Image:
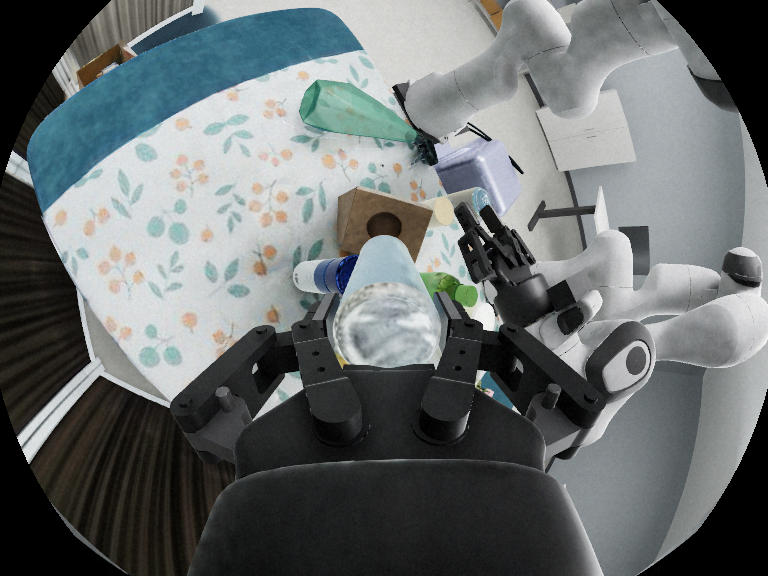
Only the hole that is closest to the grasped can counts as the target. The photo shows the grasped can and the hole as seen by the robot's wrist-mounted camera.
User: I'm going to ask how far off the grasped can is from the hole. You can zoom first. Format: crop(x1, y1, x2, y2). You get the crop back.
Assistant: crop(240, 140, 550, 450)
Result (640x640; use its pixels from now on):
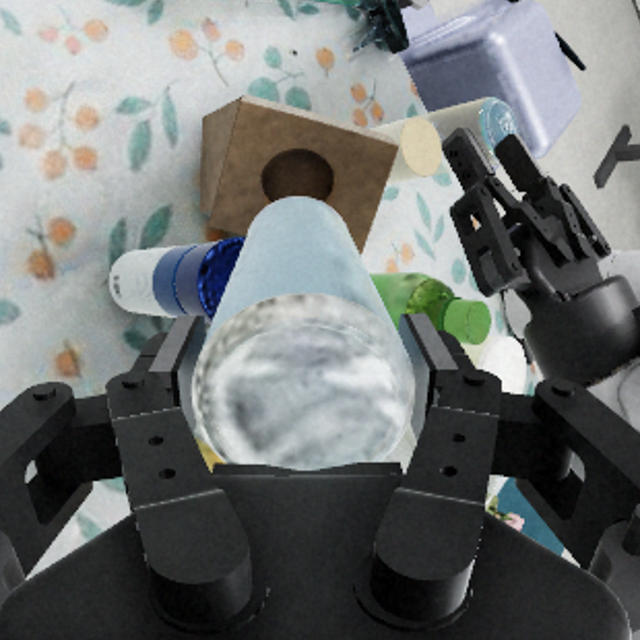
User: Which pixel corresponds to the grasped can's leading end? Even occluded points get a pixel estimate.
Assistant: x=298, y=248
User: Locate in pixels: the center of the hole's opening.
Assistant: x=297, y=186
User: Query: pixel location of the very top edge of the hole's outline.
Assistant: x=297, y=148
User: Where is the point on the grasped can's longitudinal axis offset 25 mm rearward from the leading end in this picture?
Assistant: x=298, y=262
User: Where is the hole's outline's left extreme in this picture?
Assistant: x=259, y=186
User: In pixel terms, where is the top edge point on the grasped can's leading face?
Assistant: x=298, y=195
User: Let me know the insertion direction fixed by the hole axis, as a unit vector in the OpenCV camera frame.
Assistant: [-0.01, -0.44, 0.90]
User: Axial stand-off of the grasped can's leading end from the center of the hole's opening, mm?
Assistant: Hard to tell from nearly end-on: probably 117 to 158 mm. A look from the side would settle it.
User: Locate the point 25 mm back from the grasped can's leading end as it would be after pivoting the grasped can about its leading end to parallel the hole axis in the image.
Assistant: x=298, y=267
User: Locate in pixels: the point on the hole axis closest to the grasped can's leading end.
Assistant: x=299, y=248
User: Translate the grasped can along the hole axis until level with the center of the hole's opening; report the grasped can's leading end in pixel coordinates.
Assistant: x=296, y=185
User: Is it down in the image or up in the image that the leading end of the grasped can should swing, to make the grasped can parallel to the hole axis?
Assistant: up
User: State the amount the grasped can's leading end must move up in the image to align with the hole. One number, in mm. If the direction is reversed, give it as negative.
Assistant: -0.4
